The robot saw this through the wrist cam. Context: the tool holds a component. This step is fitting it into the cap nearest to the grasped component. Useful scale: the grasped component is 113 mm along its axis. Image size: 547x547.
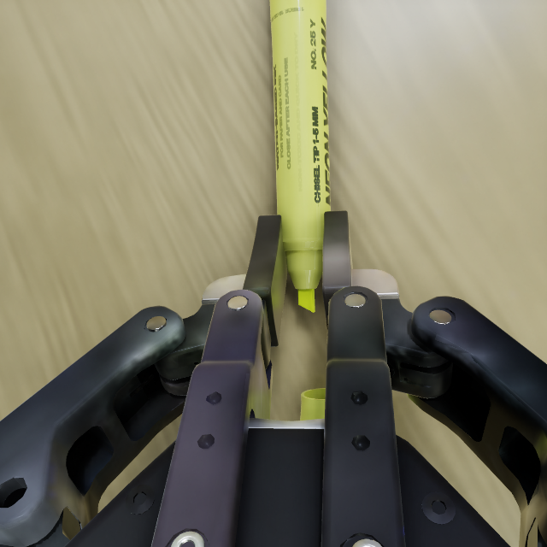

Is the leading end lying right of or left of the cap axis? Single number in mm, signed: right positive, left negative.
-3.3
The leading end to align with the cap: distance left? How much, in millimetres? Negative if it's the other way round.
-3.3
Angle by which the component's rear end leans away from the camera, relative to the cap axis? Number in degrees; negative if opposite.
0
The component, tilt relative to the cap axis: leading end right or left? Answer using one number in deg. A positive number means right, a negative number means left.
-1
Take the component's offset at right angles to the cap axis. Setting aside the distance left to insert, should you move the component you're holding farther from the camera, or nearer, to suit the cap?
Farther
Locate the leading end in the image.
(309, 312)
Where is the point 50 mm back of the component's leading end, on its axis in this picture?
(305, 153)
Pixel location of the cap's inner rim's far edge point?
(323, 388)
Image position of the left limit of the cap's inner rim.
(303, 394)
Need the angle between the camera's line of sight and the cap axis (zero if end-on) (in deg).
75°
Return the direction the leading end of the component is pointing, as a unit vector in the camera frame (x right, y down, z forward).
[0.03, 1.00, 0.02]
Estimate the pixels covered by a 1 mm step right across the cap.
3.1
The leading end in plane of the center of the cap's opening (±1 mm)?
No
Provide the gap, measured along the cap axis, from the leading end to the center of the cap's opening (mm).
26.7 mm
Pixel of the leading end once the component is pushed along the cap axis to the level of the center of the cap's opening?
(313, 395)
